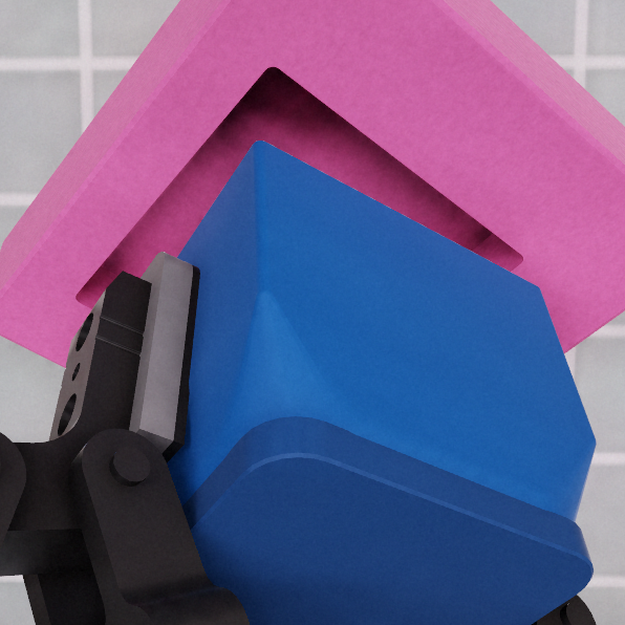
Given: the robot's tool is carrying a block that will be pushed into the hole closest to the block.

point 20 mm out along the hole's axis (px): (299, 346)
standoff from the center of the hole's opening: 15.3 mm
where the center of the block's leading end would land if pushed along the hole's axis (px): (310, 283)

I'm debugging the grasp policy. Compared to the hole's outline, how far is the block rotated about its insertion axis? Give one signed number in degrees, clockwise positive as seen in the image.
-7.2°

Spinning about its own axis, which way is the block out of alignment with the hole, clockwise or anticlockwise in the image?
It's out anticlockwise.

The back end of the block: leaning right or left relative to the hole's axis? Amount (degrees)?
1.4° right

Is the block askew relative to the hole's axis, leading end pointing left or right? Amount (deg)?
1.4° left
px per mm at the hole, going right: 4.9
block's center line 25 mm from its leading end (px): (321, 431)
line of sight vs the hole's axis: 38.6°
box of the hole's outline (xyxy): [72, 63, 526, 430]
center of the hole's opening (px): (296, 279)

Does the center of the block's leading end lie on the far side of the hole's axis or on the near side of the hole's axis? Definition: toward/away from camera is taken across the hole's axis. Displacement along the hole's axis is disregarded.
far side

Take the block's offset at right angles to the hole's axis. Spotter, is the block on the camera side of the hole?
No
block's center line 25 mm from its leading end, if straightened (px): (318, 430)
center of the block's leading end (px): (313, 333)
